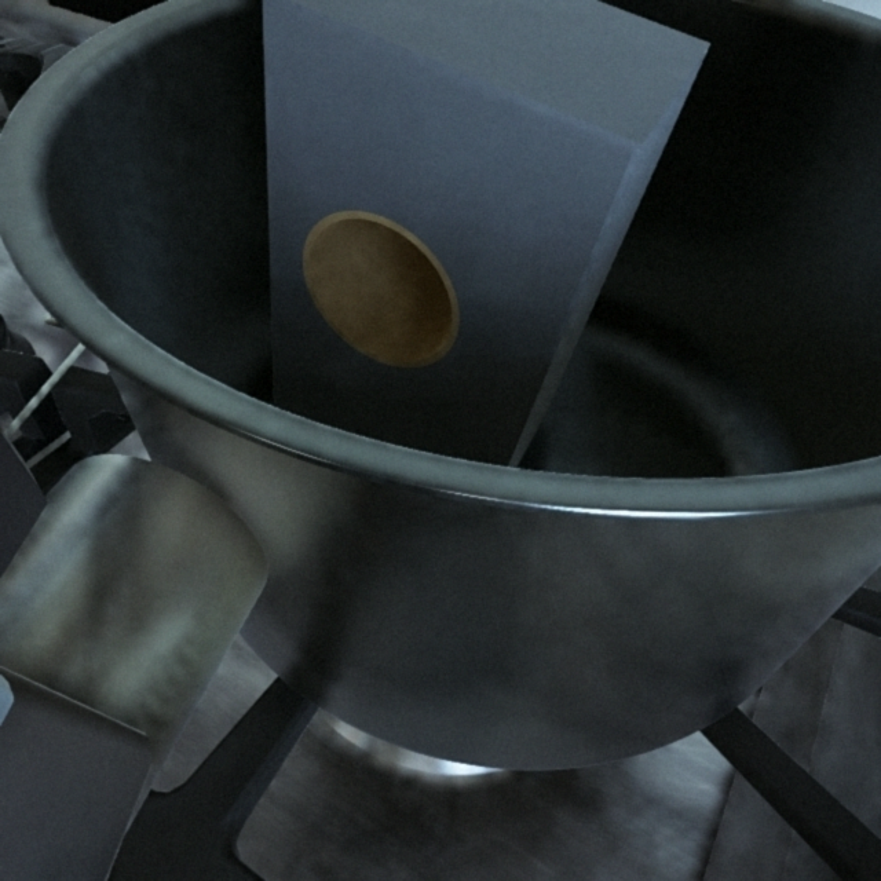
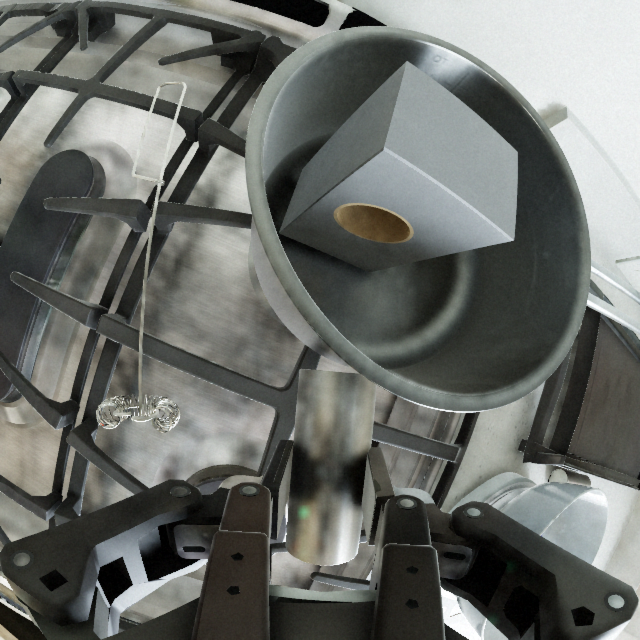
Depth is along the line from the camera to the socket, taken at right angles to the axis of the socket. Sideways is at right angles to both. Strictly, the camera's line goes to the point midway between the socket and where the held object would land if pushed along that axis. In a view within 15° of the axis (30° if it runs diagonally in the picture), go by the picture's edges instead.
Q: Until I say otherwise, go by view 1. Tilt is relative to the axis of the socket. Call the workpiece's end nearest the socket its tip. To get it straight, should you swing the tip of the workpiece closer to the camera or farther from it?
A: closer

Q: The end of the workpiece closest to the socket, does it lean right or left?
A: It leans left.

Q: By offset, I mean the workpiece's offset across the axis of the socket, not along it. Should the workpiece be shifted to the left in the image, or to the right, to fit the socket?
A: It should be shifted to the left.

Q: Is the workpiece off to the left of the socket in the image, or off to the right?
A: It's off to the right.

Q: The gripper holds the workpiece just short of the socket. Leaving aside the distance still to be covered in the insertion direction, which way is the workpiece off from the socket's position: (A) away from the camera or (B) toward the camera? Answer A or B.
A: B

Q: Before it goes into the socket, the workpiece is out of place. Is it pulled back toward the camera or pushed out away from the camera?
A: Pulled back
